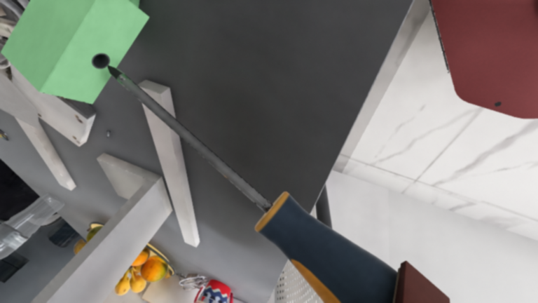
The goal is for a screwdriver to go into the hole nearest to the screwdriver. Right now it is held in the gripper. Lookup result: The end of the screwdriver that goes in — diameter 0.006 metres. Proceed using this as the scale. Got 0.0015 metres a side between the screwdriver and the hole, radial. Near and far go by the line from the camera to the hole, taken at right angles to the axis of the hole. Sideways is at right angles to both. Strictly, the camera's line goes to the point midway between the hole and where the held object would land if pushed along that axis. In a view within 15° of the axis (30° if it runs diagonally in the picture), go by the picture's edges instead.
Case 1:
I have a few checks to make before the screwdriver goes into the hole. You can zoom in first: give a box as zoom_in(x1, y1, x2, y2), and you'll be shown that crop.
zoom_in(70, 30, 170, 130)
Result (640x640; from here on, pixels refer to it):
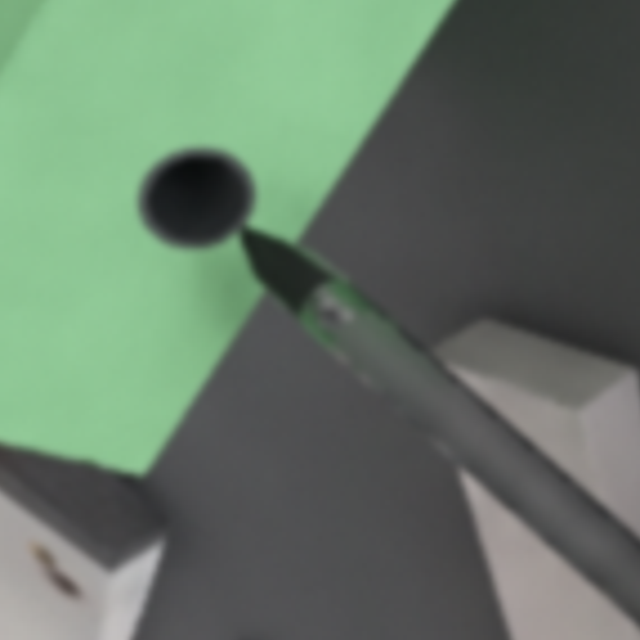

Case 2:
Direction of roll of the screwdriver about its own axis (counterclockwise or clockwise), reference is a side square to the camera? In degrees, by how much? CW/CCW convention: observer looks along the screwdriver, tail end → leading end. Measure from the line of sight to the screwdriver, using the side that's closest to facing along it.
counterclockwise, 18°

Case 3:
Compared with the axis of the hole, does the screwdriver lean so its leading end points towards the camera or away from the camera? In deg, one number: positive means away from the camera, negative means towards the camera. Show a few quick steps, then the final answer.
If it were straight, the screwdriver would be seen about 43° from end-on
It's seen about 47° from end-on
Its tail end leans 47 - 43 = 4° away from the camera, so its leading end points towards the camera
So: -4

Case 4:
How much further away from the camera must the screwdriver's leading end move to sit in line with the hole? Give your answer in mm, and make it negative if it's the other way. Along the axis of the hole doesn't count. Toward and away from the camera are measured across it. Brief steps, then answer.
Leading end at (246, 231), hole at (198, 199)
Gap along the axis ≈ 6.3 mm
Pushed straight in, it lands at (205, 194)
Its miss has a component of 0.6 px away from the camera
Scale that way ≈ 9.92 px/mm
Offset = 0.6 / 9.92 = 0.1 mm
So: -0.1

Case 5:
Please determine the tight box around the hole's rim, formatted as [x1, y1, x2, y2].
[147, 155, 247, 241]

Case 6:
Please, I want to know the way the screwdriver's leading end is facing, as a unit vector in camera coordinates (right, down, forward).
[-0.76, -0.64, 0.11]

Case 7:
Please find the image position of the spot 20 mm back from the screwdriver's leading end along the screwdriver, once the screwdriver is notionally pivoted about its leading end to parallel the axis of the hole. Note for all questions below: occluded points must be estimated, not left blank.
(380, 353)
